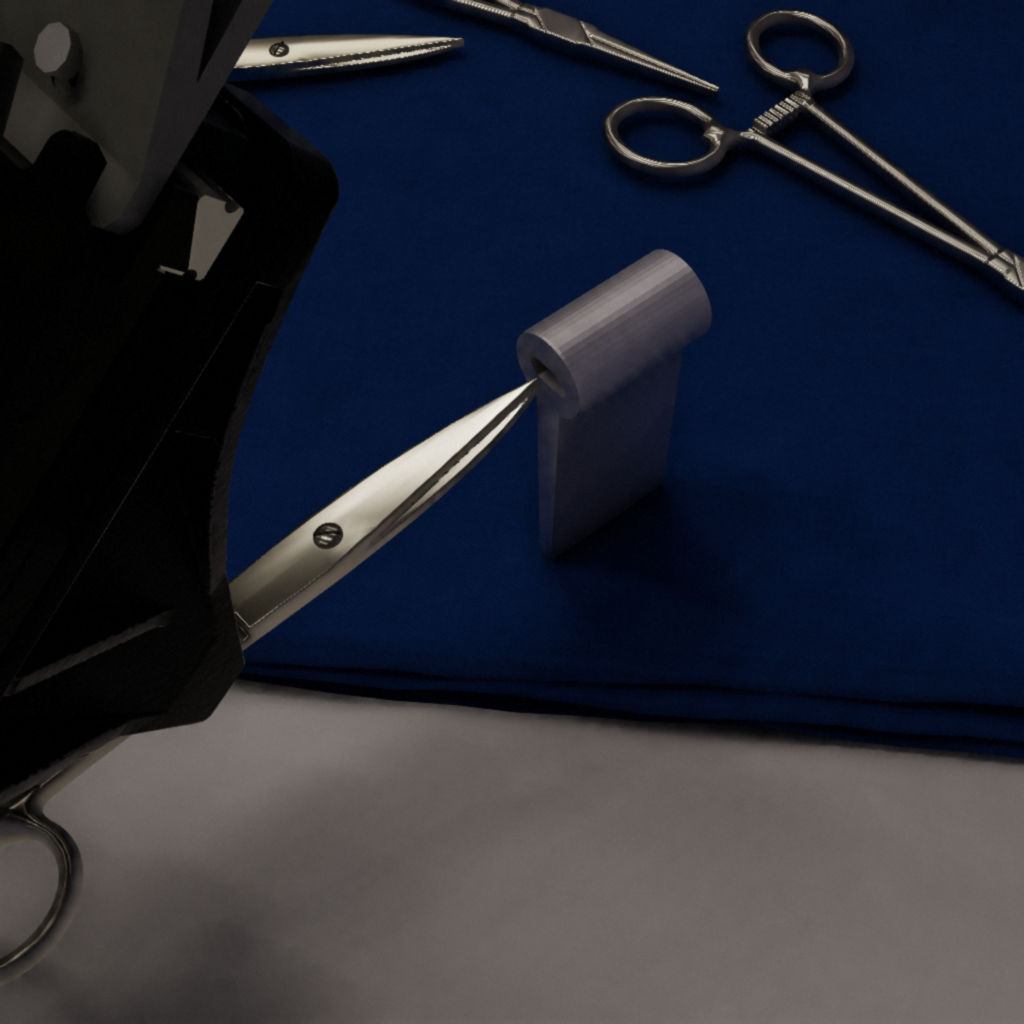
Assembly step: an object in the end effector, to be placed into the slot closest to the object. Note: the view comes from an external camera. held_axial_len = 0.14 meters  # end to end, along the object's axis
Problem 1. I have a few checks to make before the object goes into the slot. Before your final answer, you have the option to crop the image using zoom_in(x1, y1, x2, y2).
zoom_in(430, 300, 640, 510)
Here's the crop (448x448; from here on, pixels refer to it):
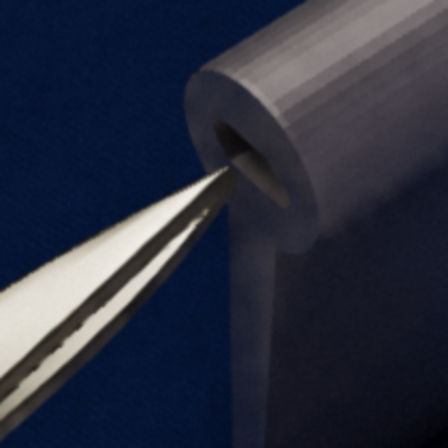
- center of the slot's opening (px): (250, 162)
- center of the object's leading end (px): (235, 173)
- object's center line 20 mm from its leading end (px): (49, 317)
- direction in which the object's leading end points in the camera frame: [0.76, -0.60, 0.25]
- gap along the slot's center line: 1.7 mm
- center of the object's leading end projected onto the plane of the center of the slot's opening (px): (251, 163)

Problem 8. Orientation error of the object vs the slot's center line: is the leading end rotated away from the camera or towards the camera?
towards

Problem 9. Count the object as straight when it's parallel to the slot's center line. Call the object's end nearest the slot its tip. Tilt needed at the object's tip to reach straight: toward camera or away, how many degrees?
Away, 7°

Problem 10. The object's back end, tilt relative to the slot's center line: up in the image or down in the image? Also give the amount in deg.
down, 5°

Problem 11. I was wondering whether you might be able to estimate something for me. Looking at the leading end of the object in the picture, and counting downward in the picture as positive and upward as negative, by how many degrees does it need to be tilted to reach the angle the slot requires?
+5°
